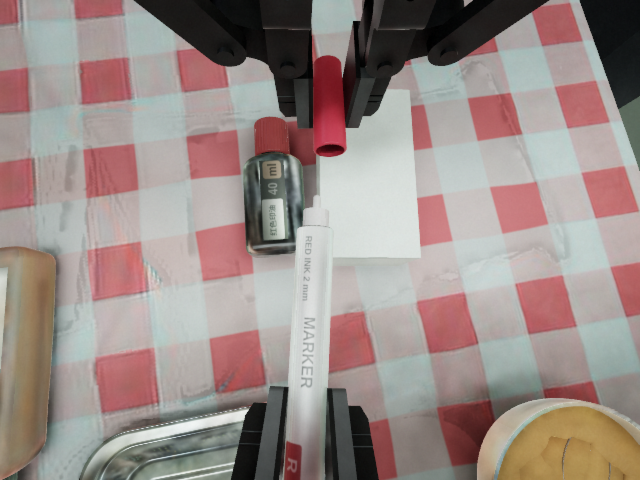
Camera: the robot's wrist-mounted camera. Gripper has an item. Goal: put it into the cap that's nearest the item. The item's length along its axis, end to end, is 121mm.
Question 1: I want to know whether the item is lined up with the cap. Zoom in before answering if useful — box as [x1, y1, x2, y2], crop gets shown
[210, 90, 420, 300]
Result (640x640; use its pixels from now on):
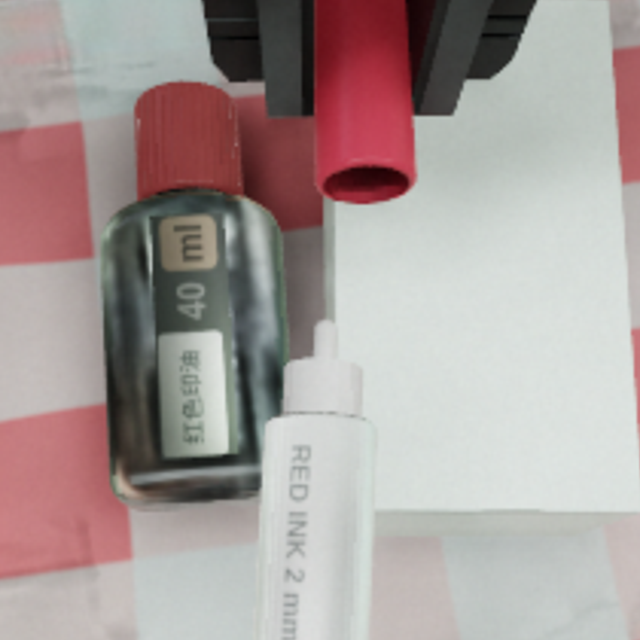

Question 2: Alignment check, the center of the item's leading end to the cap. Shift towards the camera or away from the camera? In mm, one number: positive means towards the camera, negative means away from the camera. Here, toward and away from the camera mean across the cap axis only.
0

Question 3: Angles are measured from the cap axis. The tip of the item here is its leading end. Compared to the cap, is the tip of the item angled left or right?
Right.

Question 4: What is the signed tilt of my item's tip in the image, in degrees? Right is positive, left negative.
4°

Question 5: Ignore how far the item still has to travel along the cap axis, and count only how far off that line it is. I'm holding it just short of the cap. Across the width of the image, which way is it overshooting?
To the left.

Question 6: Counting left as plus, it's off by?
6 mm
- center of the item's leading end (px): (326, 319)
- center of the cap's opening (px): (366, 185)
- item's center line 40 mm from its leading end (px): (311, 620)
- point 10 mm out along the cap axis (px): (369, 254)
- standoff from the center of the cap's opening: 19 mm
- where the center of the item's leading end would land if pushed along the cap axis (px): (322, 185)
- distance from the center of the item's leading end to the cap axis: 6 mm
